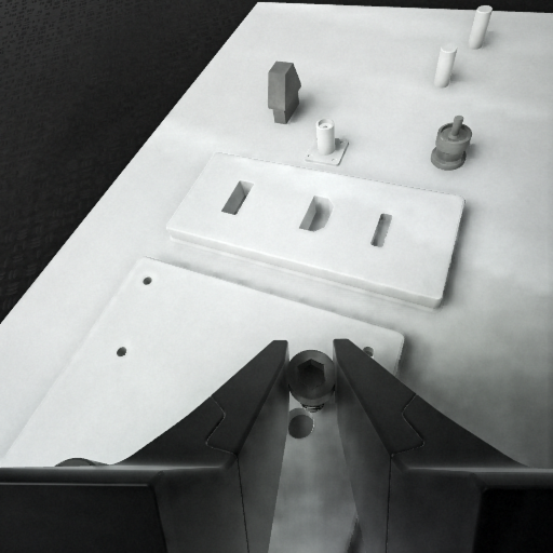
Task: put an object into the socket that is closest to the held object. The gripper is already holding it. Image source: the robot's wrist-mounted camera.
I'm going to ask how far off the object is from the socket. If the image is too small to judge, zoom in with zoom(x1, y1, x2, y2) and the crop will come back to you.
zoom(230, 320, 360, 450)
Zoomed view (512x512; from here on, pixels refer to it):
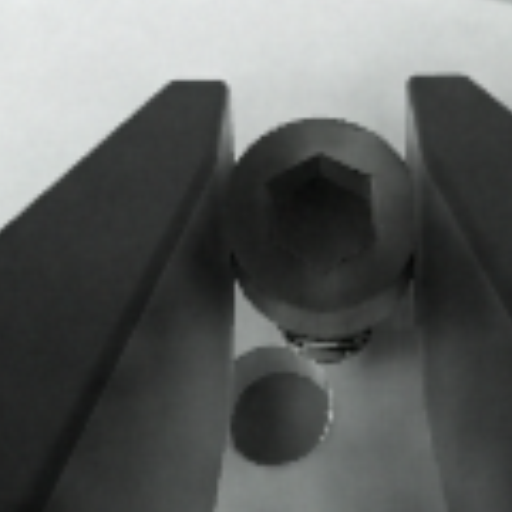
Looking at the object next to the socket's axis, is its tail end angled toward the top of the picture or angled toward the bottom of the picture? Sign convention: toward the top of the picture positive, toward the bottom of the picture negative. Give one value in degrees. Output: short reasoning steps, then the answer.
Lower end at (325, 310)
20 mm back along its center line: (322, 244)
If it were straight, that would be at (304, 233)
The difference has a component of 10.9 px toward the bottom of the picture
At about 14.31 px/mm, that's 10.9 / 14.31 = 0.8 mm
Its tail end leans asin(0.8 / 20) = 2° that way, so its lower end points toward the top of the picture
So: -2
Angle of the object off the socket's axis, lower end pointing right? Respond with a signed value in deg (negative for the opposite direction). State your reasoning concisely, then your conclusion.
Lower end at (325, 310)
20 mm back along its center line: (322, 244)
If it were straight, that would be at (304, 233)
The difference has a component of 17.1 px right
At about 14.6 px/mm, that's 17.1 / 14.6 = 1.2 mm
Its tail end leans asin(1.2 / 20) = 3° that way, so its lower end points left
So: -3
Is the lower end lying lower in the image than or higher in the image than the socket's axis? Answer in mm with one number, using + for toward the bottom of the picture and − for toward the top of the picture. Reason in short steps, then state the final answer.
Lower end at (325, 310), socket at (273, 403)
Gap along the axis ≈ 1.0 mm
Pushed straight in, it lands at (326, 313)
Its miss has a component of 88.2 px toward the top of the picture
Scale that way ≈ 12.92 px/mm
Offset = 88.2 / 12.92 = 6.8 mm
So: -6.8
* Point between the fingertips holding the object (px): (303, 148)
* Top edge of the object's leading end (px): (323, 258)
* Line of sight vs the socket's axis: 13°
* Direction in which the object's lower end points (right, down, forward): [0.09, 0.50, 0.86]
